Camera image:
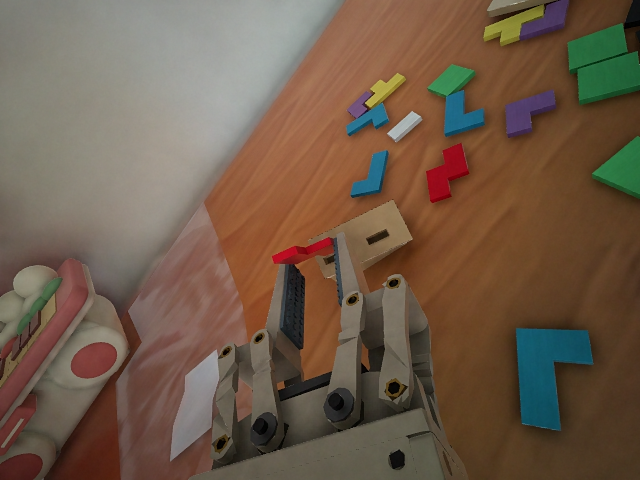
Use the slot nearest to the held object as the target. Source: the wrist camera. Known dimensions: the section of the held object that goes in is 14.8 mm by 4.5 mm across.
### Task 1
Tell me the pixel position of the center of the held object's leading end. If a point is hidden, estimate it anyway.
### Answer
(333, 248)
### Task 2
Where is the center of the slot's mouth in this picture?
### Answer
(334, 257)
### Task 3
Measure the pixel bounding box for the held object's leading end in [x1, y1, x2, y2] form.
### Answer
[322, 241, 345, 256]
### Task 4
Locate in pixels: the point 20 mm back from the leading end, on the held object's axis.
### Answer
(324, 246)
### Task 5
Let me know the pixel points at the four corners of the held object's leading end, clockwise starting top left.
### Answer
(322, 250), (342, 241), (345, 247), (324, 256)
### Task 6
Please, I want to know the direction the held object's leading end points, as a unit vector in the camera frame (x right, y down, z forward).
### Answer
[0.33, 0.08, 0.94]
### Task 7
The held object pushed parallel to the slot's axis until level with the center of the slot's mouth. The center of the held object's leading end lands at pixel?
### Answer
(338, 249)
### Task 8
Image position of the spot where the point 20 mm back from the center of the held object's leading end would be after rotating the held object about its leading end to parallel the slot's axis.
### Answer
(328, 247)
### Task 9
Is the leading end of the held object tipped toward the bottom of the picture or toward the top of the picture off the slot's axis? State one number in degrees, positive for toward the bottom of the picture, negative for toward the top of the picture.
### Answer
1
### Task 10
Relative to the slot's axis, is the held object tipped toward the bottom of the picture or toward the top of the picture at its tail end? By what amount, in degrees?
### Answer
1° up
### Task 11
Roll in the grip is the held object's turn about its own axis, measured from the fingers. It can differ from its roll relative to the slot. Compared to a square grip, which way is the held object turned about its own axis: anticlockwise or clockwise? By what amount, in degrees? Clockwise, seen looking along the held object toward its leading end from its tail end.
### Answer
1° clockwise
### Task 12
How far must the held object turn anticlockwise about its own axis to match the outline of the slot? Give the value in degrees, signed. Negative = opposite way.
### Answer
3
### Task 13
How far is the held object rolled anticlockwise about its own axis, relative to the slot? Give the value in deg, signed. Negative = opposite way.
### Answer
-3
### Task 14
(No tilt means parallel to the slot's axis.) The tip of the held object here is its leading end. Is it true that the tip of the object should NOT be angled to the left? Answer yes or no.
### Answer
no
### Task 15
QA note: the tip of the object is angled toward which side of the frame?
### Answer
Right
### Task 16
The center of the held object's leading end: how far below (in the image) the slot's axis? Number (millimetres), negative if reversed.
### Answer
-5.1
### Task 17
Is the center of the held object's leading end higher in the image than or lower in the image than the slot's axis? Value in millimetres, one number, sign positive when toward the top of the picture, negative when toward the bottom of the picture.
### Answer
5.1
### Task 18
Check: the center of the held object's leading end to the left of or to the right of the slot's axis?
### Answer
Right
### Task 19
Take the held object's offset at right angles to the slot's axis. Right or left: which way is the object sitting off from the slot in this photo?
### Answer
right
